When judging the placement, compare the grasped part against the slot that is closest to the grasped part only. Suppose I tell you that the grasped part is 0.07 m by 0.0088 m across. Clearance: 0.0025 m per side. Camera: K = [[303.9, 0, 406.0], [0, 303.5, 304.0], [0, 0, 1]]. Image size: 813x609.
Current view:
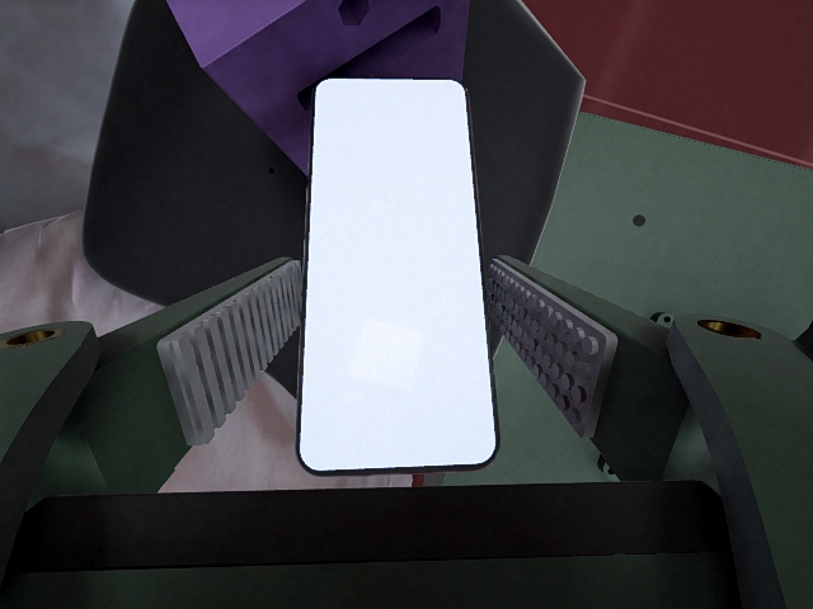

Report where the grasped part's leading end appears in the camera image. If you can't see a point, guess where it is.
[390, 83]
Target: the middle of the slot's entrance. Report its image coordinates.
[369, 62]
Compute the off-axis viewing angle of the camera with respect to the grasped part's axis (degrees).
41.1
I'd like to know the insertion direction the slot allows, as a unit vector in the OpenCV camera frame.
[-0.47, -0.88, 0.07]
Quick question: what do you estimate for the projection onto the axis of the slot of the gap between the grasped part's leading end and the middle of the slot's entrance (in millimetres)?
14.9
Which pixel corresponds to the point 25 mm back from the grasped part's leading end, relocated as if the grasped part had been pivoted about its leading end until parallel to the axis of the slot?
[416, 128]
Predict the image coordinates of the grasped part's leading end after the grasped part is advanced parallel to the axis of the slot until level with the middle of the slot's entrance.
[375, 56]
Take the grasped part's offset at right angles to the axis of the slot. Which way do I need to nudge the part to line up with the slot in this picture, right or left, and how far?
Left, 3.8 mm
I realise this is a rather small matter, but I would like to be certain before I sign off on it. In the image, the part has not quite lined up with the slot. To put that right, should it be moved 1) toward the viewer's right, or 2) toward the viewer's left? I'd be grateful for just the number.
2
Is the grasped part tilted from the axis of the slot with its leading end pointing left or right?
Right
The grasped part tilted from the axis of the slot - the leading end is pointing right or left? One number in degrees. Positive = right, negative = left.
21.8
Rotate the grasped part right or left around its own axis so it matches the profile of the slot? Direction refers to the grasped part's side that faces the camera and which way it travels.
Left
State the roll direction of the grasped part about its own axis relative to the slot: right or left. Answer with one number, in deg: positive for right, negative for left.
11.1
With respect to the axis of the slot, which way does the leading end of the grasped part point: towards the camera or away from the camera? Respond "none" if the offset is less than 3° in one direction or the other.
Away
